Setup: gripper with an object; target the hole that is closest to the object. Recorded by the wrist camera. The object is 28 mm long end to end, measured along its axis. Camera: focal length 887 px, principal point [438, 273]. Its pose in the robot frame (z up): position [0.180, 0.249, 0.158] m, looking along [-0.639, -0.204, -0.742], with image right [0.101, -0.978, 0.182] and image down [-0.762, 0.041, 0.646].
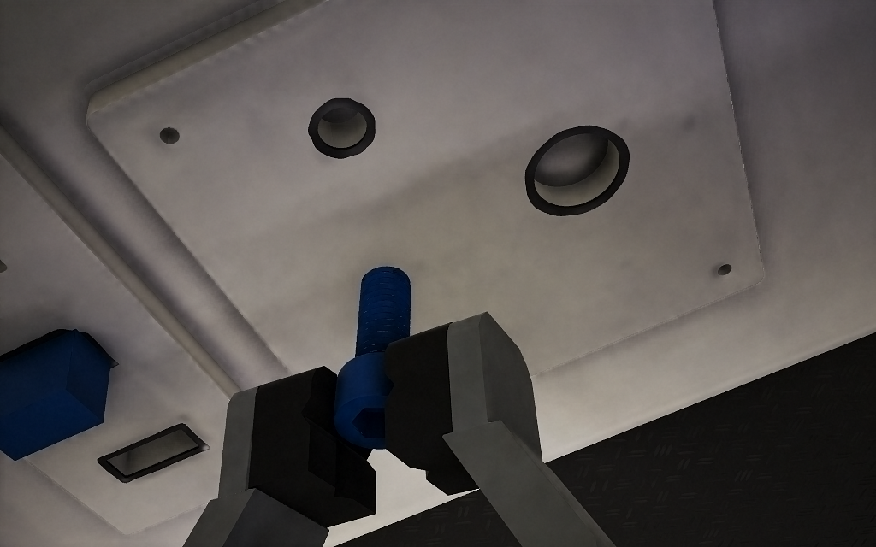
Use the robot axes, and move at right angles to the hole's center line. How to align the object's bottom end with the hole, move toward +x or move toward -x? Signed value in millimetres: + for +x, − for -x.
8.0

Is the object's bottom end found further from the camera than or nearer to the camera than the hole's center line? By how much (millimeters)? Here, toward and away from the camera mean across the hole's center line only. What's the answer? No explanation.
8.6 mm further

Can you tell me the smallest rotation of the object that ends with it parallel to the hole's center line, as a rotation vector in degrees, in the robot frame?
[10, 3, 0]

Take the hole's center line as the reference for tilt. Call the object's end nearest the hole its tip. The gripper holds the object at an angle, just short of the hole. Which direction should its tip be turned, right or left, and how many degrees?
Left, 10 degrees

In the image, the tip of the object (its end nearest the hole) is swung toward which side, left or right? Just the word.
right

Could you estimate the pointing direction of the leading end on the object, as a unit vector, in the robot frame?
[0.06, -0.17, -0.98]

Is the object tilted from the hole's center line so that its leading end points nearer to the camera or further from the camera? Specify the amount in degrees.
1° nearer

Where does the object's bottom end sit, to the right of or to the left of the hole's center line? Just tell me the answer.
Right

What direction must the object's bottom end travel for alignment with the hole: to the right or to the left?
Left
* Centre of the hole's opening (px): [342, 129]
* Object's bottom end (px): [386, 284]
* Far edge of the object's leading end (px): [389, 301]
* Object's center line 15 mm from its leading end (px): [382, 353]
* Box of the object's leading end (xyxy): [361, 266, 411, 301]

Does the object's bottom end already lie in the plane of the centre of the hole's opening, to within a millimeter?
No
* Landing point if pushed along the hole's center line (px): [360, 164]
